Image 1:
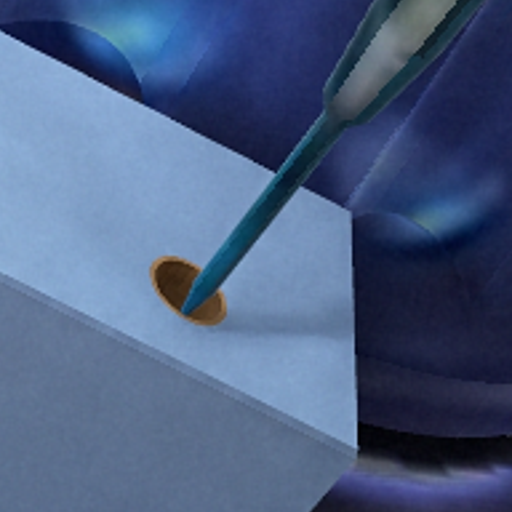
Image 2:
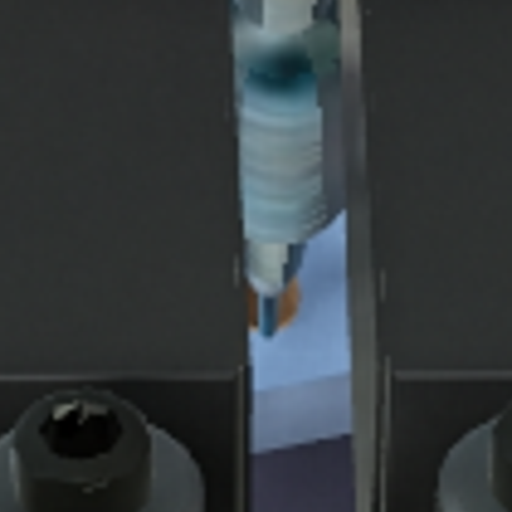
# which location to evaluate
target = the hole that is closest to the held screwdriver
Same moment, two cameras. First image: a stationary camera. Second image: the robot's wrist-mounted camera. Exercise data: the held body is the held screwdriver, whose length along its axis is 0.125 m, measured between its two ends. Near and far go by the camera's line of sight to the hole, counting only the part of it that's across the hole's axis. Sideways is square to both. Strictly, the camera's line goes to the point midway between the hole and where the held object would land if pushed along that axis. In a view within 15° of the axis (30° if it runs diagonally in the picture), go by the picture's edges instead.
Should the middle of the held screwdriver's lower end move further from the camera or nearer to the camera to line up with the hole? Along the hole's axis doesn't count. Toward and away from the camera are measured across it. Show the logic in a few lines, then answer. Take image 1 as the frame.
Image 1: leading end at (184, 313), hole at (188, 290)
Image 2: leading end at (267, 335), hole at (265, 295)
Let g be the gap along the axis, d the offset away from image 1's camera, and s the offset to the right in image 1
s ≈ 0.7 mm
In image 1 it looks -1.3 mm out along the axis: 0.86 g + 0.51 d = -1.3
In image 2 it looks -3.4 mm out along the axis: 0.26 g + 0.96 d - 0.09 s = -3.4
Solving: g = 0.7 mm, d = -3.7 mm
Final answer: further

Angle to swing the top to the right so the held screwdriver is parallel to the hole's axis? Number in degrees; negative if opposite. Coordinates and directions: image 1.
1

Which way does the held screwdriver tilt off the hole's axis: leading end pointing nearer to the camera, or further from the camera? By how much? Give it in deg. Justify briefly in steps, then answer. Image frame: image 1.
If it were straight, the held screwdriver would be seen about 59° from end-on
It's seen about 60° from end-on
Its top leans 60 - 59 = 1° further from the camera, so its leading end points nearer to the camera
Final answer: 1° nearer
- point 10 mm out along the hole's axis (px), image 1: (271, 184)
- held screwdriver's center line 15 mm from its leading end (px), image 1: (312, 146)
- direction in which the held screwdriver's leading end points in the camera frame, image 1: [-0.46, 0.66, 0.59]
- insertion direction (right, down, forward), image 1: [-0.46, 0.65, 0.61]
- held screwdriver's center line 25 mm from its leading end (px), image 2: (269, 248)
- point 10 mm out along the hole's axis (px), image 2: (267, 264)
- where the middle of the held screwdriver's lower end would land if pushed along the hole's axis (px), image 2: (267, 337)
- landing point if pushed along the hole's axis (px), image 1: (179, 319)

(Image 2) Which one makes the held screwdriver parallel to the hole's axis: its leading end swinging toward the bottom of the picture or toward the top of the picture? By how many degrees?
1° up

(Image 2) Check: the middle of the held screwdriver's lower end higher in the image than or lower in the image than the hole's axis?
lower
